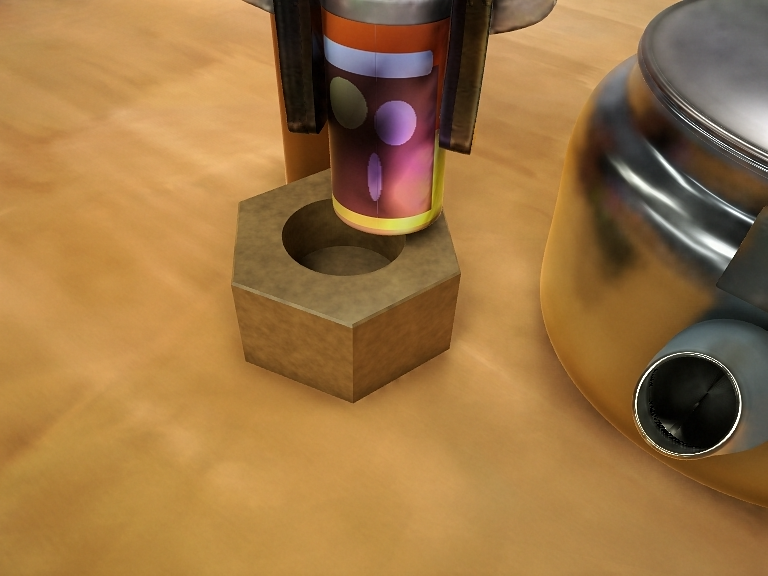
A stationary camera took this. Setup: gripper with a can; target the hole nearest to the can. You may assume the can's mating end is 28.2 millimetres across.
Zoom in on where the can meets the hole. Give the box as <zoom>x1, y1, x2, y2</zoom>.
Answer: <zoom>160, 0, 610, 450</zoom>
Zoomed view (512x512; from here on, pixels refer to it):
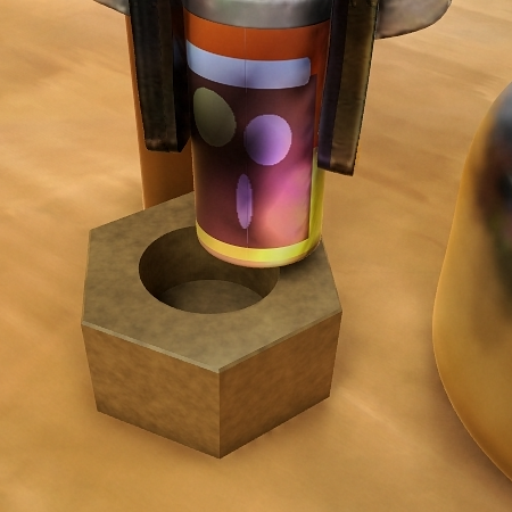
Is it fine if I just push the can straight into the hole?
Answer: Not yet. Tilt the can's top 5 degrees nearer to the camera, pivoting on its lower end. Move the can 10.7 mm to the left and 7.9 mm nearer to the camera. Then push it straight in.
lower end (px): (258, 237)
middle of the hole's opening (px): (209, 266)
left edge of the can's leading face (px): (196, 235)
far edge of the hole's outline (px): (211, 223)
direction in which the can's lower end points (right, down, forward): [-0.04, 0.78, 0.63]
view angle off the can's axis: 58 degrees
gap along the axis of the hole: 2.1 mm
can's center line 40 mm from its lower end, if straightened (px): (265, 65)
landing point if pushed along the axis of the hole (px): (257, 244)
